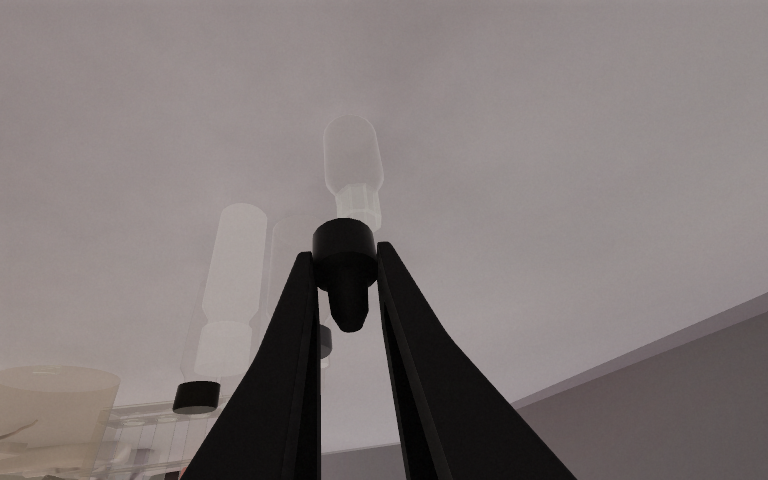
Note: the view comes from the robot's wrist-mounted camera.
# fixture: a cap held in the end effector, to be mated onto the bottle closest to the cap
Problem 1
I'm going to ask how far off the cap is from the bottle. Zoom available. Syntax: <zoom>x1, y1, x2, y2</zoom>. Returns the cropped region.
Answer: <zoom>230, 200, 450, 420</zoom>
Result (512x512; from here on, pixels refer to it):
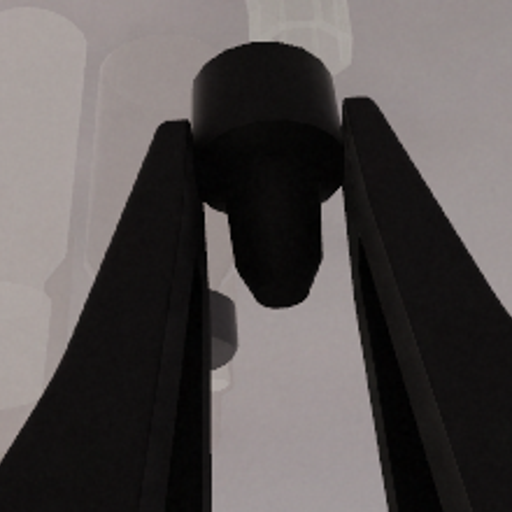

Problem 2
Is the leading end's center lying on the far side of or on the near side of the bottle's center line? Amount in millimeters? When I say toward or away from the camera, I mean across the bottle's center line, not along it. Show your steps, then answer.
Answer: Leading end at (263, 94), bottle at (301, 55)
Gap along the axis ≈ 4.3 mm
Pushed straight on, it lands at (261, 68)
Its miss has a component of 9.7 px to the far side
Scale that way ≈ 4.78 px/mm
Offset = 9.7 / 4.78 = 2.0 mm
So: far side, 2.0 mm

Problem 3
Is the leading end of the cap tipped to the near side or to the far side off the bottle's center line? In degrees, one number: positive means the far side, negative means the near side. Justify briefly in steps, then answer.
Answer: If it were straight, the cap would be seen about 53° from end-on
It's seen about 45° from end-on
Its back end leans 53 - 45 = 8° to the near side, so its leading end points to the far side
So: 8

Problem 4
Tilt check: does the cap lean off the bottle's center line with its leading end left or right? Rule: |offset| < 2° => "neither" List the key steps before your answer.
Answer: Leading end at (263, 94)
20 mm back along its center line: (273, 221)
If it were straight, that would be at (273, 235)
The difference has a component of 1.2 px right
At about 8.99 px/mm, that's 1.2 / 8.99 = 0.1 mm
Its back end leans asin(0.1 / 20) = 0° that way
So: neither
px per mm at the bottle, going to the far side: 4.8
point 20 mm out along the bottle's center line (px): (316, 189)
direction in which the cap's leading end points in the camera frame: [-0.14, -0.70, 0.70]
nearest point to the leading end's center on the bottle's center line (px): (304, 81)
